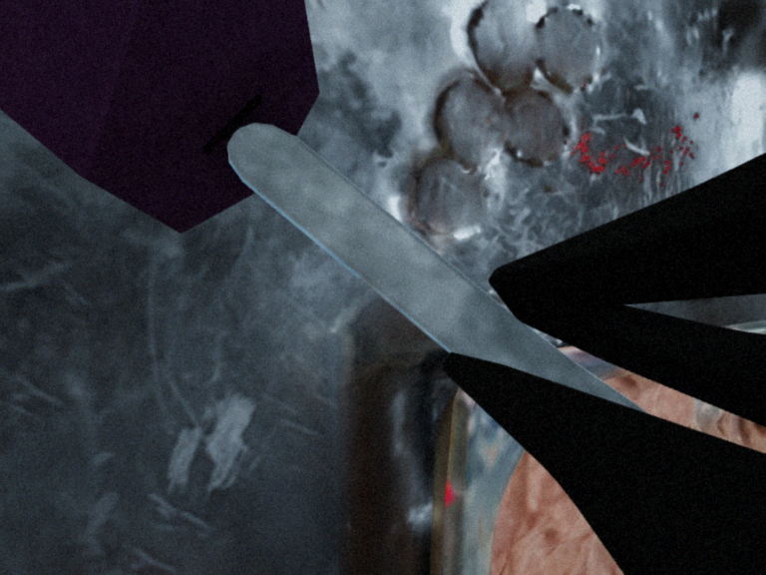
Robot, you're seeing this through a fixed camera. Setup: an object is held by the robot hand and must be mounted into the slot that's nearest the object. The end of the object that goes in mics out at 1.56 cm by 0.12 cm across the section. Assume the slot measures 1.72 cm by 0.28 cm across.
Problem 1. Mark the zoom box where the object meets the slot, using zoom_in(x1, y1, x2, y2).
zoom_in(100, 20, 430, 350)
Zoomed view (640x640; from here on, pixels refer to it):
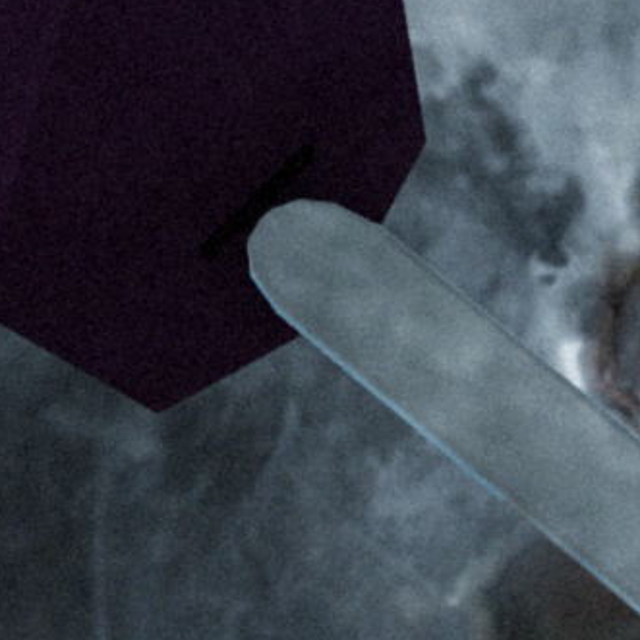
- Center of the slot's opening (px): [258, 202]
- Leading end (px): [268, 216]
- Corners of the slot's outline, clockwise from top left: [194, 251], [310, 138], [318, 156], [207, 266]
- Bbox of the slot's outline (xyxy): [194, 138, 318, 266]
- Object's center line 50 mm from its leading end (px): [622, 509]
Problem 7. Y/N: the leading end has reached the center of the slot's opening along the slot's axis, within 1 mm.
Yes
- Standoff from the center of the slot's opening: 0.04 cm
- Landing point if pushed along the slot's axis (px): [265, 214]
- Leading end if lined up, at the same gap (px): [261, 204]
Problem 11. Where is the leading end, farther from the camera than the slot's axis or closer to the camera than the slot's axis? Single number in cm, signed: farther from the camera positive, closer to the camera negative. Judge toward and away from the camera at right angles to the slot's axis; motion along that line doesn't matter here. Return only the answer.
+0.21
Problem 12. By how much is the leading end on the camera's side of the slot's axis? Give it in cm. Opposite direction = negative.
-0.21
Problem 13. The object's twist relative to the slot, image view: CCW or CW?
CW
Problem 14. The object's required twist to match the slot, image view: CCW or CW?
CCW
